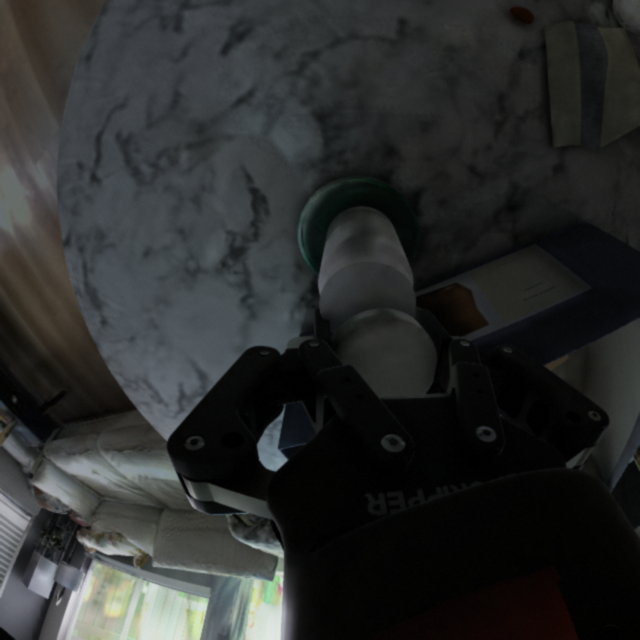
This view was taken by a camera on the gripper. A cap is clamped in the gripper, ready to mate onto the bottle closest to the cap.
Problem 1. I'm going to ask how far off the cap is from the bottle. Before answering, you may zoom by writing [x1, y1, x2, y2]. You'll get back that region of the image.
[250, 160, 490, 400]
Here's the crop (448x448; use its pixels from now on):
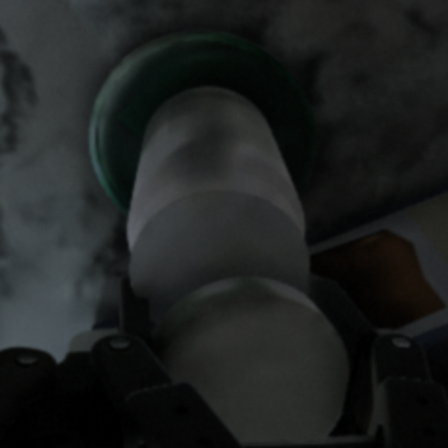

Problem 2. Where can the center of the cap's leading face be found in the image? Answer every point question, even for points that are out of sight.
[240, 370]

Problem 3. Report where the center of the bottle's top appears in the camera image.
[220, 273]

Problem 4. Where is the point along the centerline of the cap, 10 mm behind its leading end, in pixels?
[248, 389]

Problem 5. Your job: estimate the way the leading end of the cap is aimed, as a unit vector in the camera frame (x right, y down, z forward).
[-0.03, -0.35, 0.93]

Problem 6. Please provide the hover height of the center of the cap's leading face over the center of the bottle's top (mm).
8.1 mm

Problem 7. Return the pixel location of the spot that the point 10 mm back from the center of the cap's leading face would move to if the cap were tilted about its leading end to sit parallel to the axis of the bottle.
[242, 397]

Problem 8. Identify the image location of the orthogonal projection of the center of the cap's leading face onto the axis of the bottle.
[221, 292]

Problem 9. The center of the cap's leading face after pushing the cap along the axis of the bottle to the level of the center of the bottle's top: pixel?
[238, 349]

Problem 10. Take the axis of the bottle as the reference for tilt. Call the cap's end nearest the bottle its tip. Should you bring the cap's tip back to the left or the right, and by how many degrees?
The right, 8.3°

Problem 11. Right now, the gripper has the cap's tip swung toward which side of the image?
Left

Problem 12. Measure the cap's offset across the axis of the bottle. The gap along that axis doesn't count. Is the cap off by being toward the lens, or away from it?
Away from the lens, 23.8 mm.

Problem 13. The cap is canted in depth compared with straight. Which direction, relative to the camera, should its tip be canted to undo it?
Toward the camera
